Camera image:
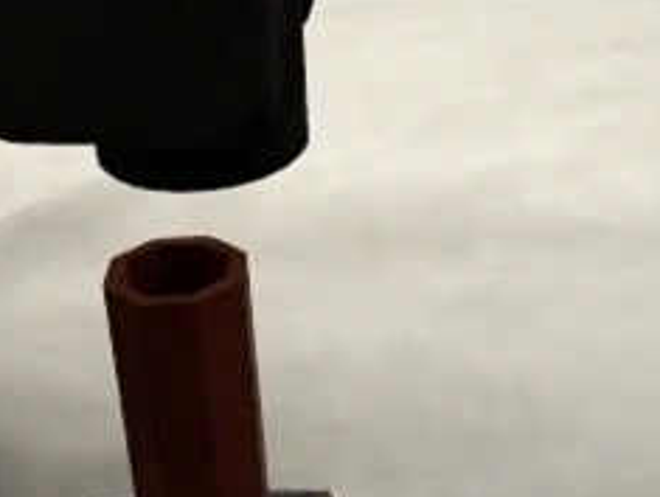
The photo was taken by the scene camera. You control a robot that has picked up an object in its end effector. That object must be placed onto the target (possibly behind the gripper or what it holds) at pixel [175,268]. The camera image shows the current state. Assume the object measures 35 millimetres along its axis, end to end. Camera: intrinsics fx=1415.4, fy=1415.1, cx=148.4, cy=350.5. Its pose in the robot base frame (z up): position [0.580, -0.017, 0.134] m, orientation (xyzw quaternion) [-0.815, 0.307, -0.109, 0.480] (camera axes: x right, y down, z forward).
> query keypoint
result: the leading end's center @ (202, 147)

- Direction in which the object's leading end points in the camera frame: [0.10, 0.85, 0.52]
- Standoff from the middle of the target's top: 11.6 mm
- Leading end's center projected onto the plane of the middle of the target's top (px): (215, 276)
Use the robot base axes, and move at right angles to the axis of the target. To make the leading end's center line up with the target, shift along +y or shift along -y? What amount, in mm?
+y, 3.7 mm
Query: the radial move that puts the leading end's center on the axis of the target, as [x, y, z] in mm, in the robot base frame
[-1.4, 3.7, 0.0]
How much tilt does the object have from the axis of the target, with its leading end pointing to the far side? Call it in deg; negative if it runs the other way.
0.4
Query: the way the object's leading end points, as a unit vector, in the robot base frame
[-0.01, 0.01, -1.00]
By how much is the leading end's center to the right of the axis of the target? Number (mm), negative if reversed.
3.3
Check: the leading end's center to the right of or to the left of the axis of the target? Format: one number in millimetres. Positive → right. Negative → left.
3.3
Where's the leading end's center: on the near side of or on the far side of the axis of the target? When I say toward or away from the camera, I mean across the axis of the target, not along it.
Near side
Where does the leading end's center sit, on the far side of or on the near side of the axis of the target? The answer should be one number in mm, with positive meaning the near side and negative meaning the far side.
2.2
